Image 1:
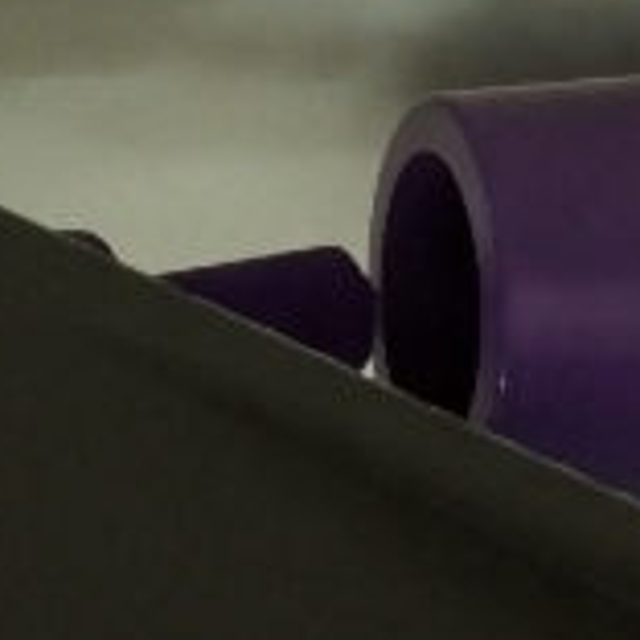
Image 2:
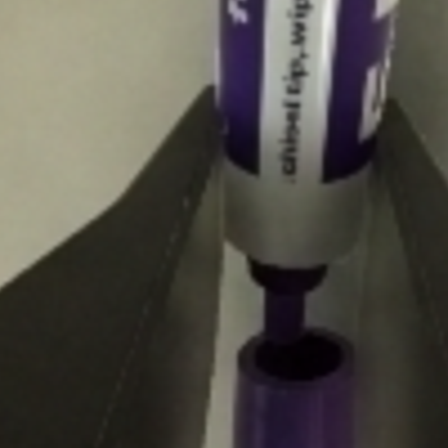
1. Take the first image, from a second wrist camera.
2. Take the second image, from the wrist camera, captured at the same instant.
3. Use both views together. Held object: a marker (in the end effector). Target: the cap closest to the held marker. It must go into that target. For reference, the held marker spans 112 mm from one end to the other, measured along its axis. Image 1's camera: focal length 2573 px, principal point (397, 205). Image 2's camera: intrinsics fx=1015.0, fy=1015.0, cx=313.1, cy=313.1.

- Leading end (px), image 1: (385, 302)
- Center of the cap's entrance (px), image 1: (427, 303)
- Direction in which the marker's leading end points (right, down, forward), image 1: [0.84, -0.14, 0.52]
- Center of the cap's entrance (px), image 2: (298, 355)
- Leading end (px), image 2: (281, 341)
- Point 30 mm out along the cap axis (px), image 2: (299, 119)
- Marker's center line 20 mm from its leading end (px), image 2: (291, 214)
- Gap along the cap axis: 0.6 mm
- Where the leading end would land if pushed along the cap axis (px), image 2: (282, 346)
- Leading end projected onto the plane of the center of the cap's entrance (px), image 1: (401, 301)
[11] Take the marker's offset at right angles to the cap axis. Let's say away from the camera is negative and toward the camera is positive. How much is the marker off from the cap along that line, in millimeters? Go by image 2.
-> -2.3 mm
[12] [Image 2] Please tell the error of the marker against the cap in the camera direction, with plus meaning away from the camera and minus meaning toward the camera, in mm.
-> +2.3 mm
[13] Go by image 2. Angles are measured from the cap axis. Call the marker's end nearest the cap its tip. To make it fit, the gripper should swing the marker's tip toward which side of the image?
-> Right
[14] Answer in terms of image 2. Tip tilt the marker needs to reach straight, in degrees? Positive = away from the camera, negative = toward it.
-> -14°
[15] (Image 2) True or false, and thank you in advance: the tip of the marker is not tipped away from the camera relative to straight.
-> False
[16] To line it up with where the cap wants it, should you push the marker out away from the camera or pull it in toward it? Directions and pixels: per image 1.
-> Pull in
